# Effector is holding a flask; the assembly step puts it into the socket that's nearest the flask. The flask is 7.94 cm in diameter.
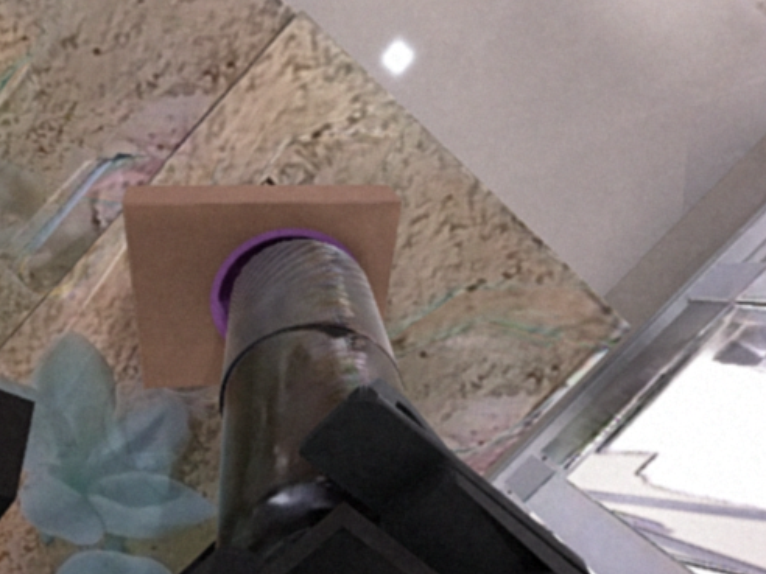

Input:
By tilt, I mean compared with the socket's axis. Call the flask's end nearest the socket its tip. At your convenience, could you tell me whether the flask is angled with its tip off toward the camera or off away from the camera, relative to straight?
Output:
Away
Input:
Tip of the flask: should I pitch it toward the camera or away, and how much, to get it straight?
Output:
Toward, 6°
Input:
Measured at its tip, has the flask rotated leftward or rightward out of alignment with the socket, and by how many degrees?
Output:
Rightward, 5°
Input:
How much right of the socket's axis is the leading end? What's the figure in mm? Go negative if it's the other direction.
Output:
6.0
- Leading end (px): [301, 306]
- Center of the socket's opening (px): [288, 300]
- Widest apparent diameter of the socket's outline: 140 px
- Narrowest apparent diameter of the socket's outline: 120 px
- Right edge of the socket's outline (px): [356, 281]
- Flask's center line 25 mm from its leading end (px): [303, 327]
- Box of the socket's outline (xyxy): [218, 235, 357, 358]
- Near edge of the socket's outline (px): [270, 238]
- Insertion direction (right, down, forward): [-0.12, -0.52, 0.85]
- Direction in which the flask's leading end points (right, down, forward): [-0.02, -0.46, 0.89]
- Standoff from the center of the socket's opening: 7.9 mm
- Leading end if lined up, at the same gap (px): [290, 307]
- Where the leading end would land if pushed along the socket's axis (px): [299, 299]
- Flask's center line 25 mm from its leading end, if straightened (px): [308, 330]
